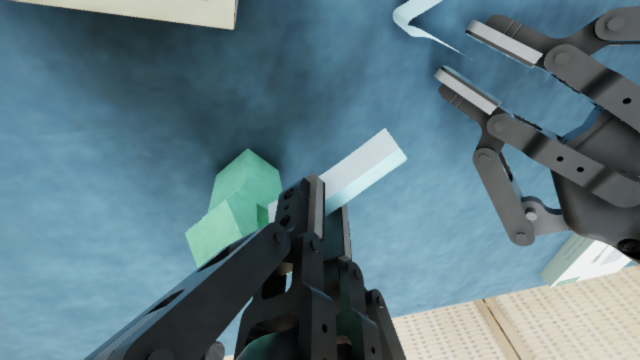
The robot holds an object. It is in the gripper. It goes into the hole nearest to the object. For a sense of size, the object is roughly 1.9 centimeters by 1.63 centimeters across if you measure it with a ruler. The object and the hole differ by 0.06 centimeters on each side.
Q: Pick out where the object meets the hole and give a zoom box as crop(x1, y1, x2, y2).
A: crop(250, 130, 420, 300)
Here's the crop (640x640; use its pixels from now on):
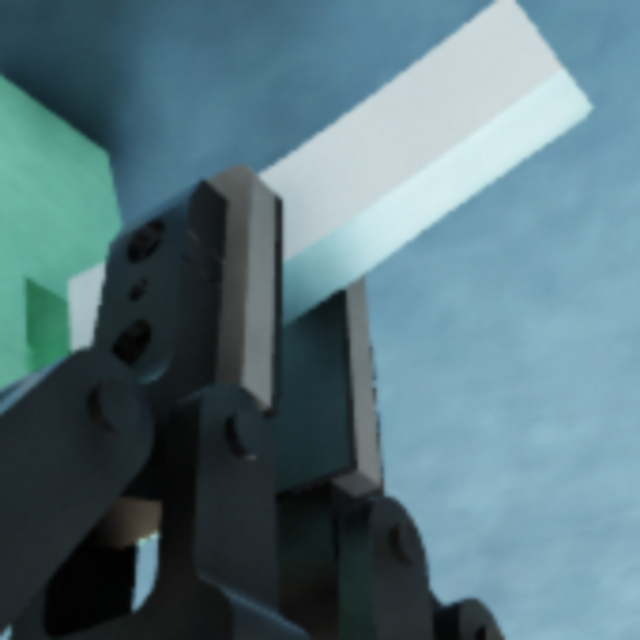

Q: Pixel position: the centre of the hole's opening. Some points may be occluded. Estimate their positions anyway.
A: (70, 351)

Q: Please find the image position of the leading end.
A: (109, 351)

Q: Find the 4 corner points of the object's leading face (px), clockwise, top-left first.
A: (68, 280), (141, 331), (152, 424), (71, 375)

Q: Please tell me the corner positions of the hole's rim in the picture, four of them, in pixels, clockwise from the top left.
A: (24, 275), (107, 324), (118, 429), (28, 384)

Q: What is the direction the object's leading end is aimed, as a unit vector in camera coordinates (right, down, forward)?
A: [-0.77, 0.57, 0.29]

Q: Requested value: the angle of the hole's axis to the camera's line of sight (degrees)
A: 58 degrees

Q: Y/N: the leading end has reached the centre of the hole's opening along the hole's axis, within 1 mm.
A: no

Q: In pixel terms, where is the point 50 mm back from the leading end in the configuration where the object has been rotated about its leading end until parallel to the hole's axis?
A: (379, 160)

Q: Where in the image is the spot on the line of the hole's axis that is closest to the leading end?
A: (91, 337)

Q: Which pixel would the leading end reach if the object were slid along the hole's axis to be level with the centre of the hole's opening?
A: (89, 365)

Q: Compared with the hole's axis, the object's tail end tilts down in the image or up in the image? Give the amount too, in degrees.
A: 0 degrees

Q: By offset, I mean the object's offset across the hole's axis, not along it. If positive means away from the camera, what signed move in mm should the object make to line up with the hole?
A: -1.9 mm

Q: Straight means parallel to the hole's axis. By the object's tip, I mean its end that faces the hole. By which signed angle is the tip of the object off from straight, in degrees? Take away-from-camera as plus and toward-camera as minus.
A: -2°

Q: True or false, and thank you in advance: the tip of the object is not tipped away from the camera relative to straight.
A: True

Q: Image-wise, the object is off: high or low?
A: Low

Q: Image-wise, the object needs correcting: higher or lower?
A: Higher
